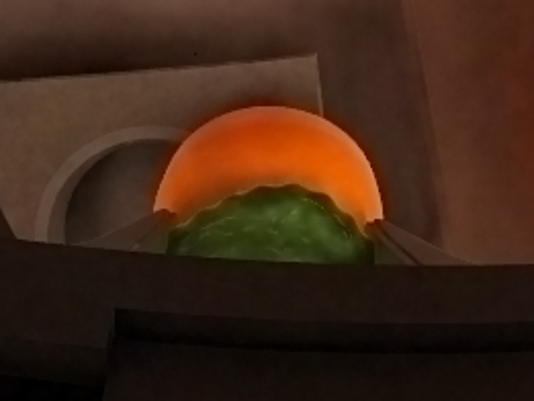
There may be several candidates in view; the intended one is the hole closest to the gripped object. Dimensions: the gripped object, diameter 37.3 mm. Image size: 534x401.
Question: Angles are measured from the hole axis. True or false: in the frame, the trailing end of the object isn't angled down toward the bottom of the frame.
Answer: False

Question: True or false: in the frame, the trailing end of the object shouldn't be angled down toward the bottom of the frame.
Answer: True

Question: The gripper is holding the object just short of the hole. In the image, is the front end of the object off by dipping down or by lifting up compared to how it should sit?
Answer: up

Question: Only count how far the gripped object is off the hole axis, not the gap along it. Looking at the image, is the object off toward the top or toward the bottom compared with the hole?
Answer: It's off toward the top of the image.

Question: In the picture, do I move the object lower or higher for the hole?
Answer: Move it lower in the picture.

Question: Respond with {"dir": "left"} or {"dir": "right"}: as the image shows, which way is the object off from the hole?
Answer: {"dir": "right"}

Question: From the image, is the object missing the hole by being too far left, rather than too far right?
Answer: No

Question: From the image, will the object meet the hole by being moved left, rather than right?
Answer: Yes
